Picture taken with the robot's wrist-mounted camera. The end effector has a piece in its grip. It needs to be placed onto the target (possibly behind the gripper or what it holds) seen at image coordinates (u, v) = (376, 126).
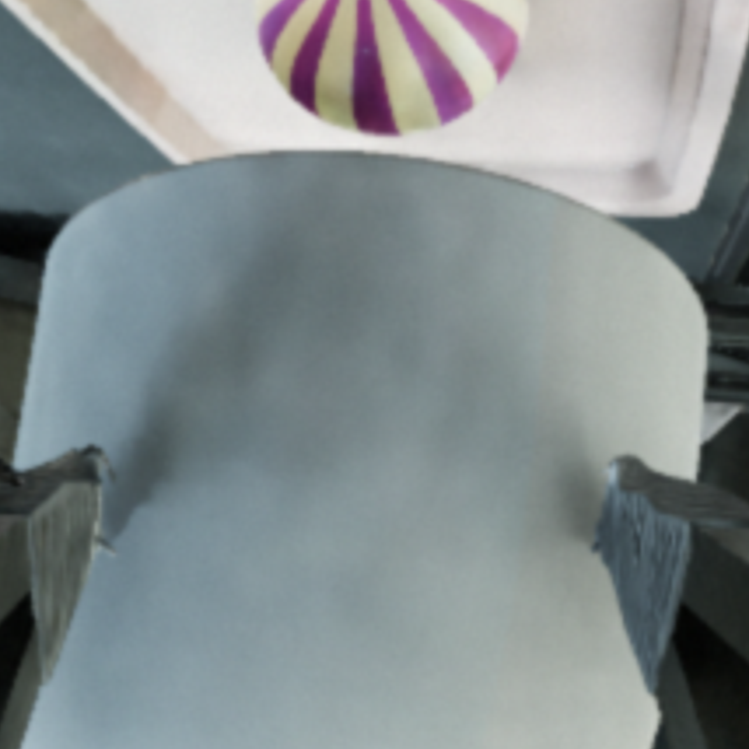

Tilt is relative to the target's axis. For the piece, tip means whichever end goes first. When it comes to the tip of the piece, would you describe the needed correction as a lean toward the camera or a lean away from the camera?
Toward
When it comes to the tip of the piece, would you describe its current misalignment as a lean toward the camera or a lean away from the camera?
Away
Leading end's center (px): x=373, y=333
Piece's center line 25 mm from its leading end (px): x=358, y=456
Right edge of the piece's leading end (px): x=689, y=371
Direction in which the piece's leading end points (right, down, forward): [0.14, -0.89, 0.43]
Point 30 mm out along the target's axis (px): x=359, y=272
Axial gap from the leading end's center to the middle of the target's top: 41.4 mm
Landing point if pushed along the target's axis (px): x=396, y=128
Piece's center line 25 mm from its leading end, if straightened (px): x=357, y=464
